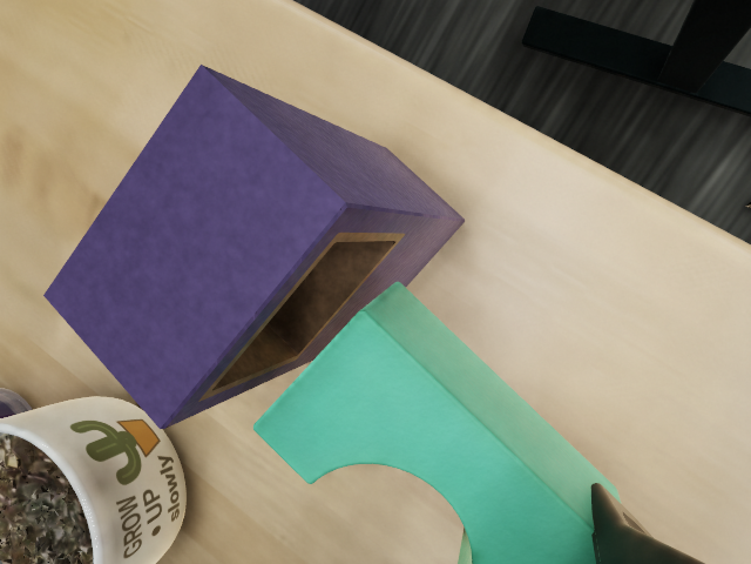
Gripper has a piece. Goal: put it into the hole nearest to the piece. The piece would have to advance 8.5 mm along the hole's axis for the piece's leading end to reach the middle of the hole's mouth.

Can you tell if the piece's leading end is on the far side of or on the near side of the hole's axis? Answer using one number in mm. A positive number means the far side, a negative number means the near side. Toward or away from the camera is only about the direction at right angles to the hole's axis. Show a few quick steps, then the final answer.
Leading end at (330, 347), hole at (313, 308)
Gap along the axis ≈ 8.5 mm
Pushed straight in, it lands at (305, 321)
Its miss has a component of 3.7 px to the far side
Scale that way ≈ 0.97 px/mm
Offset = 3.7 / 0.97 = 3.8 mm
Answer: 3.8

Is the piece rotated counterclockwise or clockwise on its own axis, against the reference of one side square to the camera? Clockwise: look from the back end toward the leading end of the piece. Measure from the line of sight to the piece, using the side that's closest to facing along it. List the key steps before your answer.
Across its leading end, its midline runs from (282, 398) to (381, 292)
Square to the camera, that would run from (273, 405) to (384, 291)
So it's rolled about 24° counterclockwise
Answer: Counterclockwise

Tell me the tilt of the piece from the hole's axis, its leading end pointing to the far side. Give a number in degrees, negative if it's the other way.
-7

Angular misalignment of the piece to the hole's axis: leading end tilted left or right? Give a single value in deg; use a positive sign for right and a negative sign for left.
-1

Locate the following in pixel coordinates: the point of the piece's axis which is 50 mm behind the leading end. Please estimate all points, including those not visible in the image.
(488, 500)

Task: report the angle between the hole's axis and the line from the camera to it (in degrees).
77 degrees

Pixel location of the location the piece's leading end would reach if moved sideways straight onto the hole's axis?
(338, 334)
